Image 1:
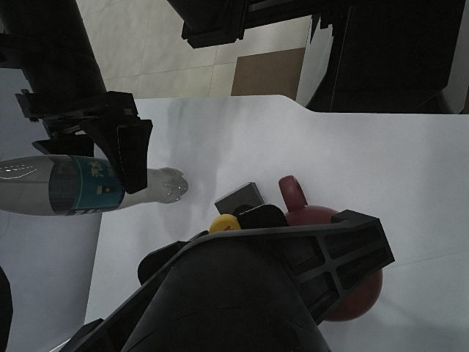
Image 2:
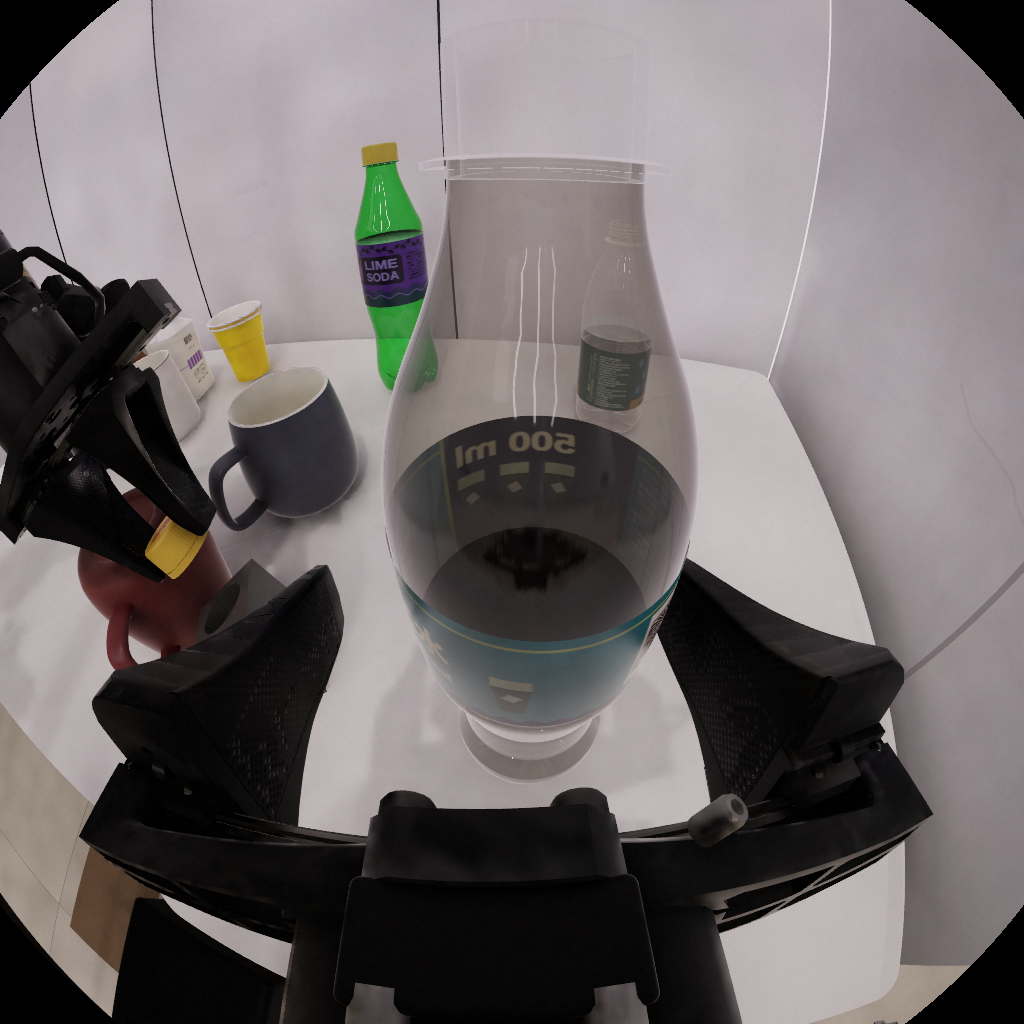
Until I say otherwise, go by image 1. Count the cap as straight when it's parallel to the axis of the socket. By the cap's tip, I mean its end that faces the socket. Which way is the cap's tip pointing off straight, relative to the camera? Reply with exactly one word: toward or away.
away
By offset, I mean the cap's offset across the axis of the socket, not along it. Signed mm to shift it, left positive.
-22.0 mm
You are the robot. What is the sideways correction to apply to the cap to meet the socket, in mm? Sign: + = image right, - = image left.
+22.0 mm
